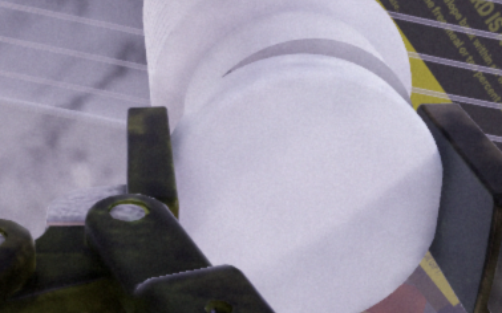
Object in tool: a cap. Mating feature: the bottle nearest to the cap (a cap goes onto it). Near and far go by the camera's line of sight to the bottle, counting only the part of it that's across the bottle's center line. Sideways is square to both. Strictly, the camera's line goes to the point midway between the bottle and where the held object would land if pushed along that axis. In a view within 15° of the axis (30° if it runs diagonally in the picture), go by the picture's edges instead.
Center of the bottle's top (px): (303, 147)
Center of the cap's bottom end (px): (291, 182)
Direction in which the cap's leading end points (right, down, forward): [-0.01, -0.39, 0.92]
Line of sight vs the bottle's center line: 26°
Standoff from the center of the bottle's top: 6.4 mm
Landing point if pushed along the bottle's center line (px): (285, 166)

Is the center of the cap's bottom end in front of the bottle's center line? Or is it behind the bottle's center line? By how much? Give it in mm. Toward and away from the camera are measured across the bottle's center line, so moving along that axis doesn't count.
2.3 mm behind

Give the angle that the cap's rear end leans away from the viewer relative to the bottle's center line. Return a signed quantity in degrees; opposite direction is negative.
-3

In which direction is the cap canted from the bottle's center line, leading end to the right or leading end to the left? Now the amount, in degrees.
1° left
